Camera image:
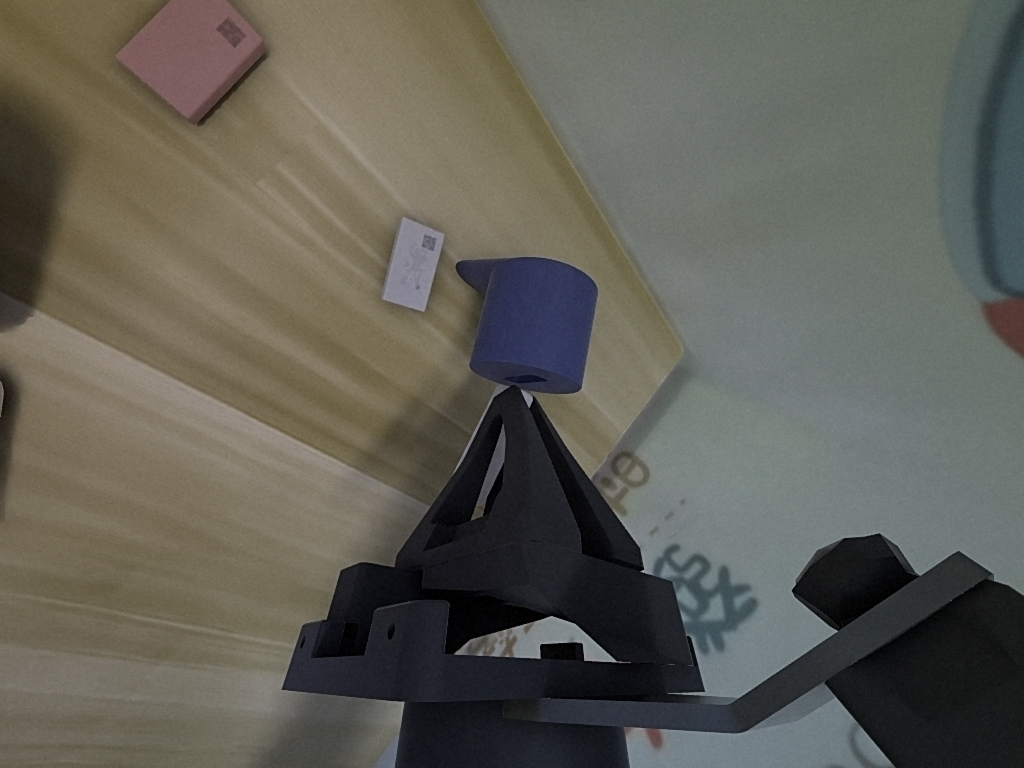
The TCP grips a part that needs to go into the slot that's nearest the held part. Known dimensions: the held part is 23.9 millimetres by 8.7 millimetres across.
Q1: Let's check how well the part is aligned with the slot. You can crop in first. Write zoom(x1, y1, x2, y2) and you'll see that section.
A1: zoom(480, 320, 580, 420)
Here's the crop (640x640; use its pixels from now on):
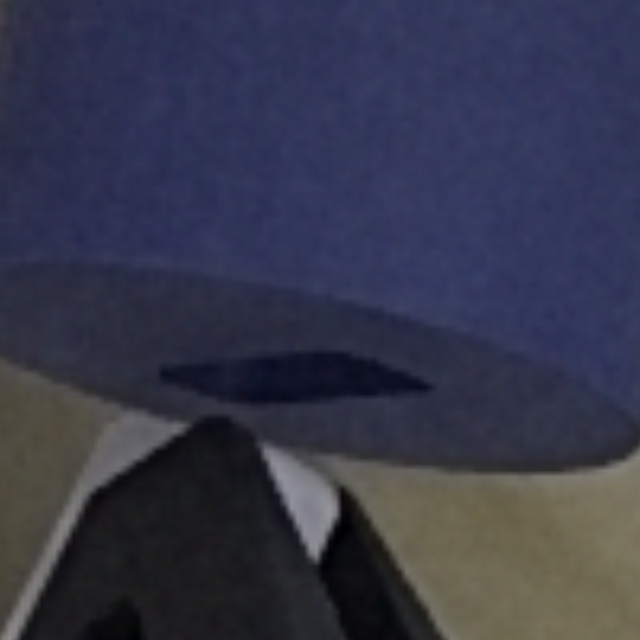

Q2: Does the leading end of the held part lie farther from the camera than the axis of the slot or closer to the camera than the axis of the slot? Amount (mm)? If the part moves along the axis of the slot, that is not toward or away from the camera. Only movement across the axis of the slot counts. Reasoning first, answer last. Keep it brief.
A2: Leading end at (228, 445), slot at (284, 380)
Gap along the axis ≈ 4.8 mm
Pushed straight in, it lands at (241, 381)
Its miss has a component of 10.5 px farther from the camera
Scale that way ≈ 2.93 px/mm
Offset = 10.5 / 2.93 = 3.6 mm
=> farther, 3.6 mm

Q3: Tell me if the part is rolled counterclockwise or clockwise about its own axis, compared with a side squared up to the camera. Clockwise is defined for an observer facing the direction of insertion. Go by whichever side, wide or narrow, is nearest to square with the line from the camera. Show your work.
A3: Across its leading end, its midline runs from (186, 420) to (268, 469)
Square to the camera, that would run from (177, 421) to (278, 470)
So it's rolled about 32° clockwise
=> clockwise

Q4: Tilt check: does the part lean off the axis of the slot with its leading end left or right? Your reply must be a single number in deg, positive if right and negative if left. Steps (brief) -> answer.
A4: Leading end at (228, 445)
10 mm back along its center line: (168, 569)
If it were straight, that would be at (199, 579)
The difference has a component of 33.1 px left
At about 13.91 px/mm, that's 33.1 / 13.91 = 2.4 mm
Its tail end leans asin(2.4 / 10) = 14° that way, so its leading end points right
=> +14
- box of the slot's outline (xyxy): [134, 347, 449, 407]
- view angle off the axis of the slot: 78°
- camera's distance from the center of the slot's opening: 16.0 cm
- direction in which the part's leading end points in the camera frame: [0.43, -0.89, 0.15]
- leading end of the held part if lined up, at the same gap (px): (271, 445)
